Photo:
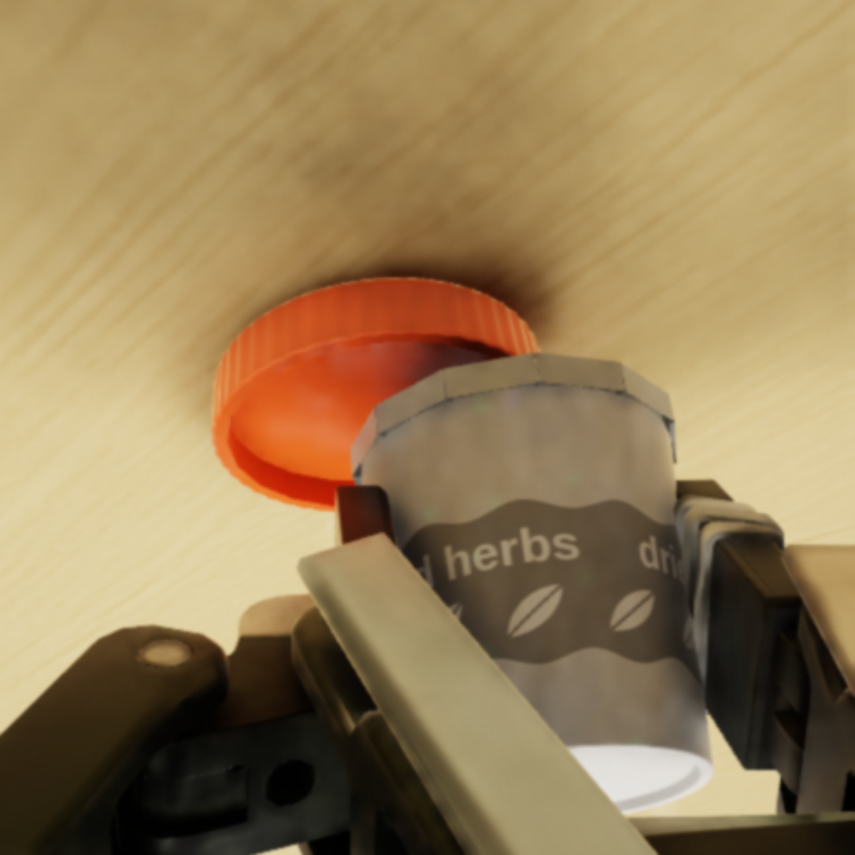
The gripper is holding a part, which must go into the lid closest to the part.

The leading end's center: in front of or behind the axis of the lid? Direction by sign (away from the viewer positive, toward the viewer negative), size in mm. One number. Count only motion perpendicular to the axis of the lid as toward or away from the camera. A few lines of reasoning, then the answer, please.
Leading end at x=510, y=441, lid at x=382, y=432
Gap along the axis ≈ 8.3 mm
Pushed straight in, it lands at x=501, y=393
Its miss has a component of 21.7 px toward the viewer
Scale that way ≈ 3.56 px/mm
Offset = 21.7 / 3.56 = 6.1 mm
Final answer: -6.1
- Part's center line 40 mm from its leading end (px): x=550, y=715
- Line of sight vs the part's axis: 61°
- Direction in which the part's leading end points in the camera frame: [-0.04, -0.86, 0.50]
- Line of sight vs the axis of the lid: 59°
